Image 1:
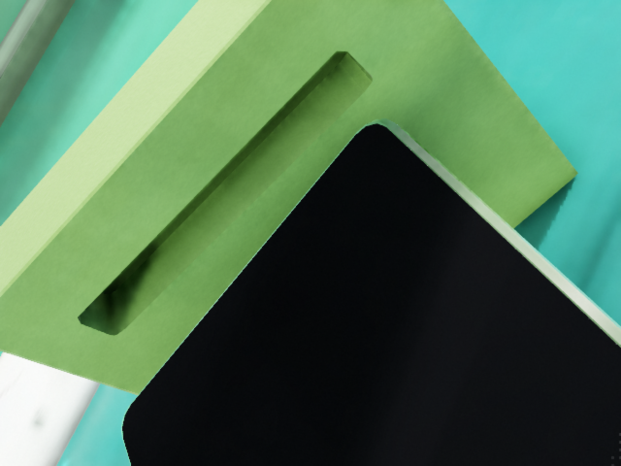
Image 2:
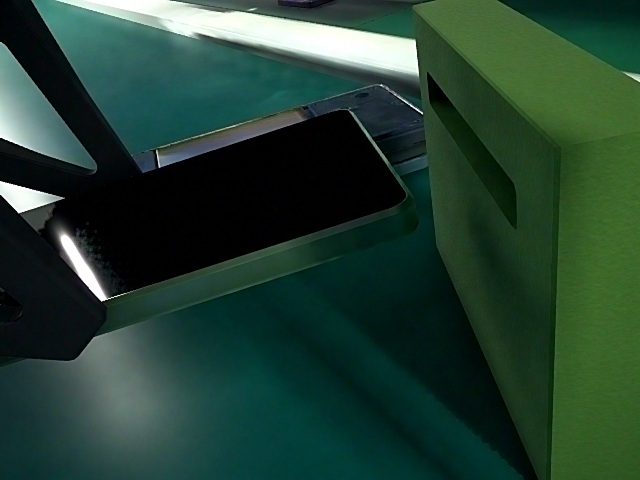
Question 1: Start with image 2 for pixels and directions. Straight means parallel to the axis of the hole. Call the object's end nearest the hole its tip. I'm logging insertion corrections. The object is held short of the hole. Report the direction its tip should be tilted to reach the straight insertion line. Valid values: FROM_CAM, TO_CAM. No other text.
TO_CAM
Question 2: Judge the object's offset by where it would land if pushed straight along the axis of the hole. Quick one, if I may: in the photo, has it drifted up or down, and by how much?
Down, 0.7 mm
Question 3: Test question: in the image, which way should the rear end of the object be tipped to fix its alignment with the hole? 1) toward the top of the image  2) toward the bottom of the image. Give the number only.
1
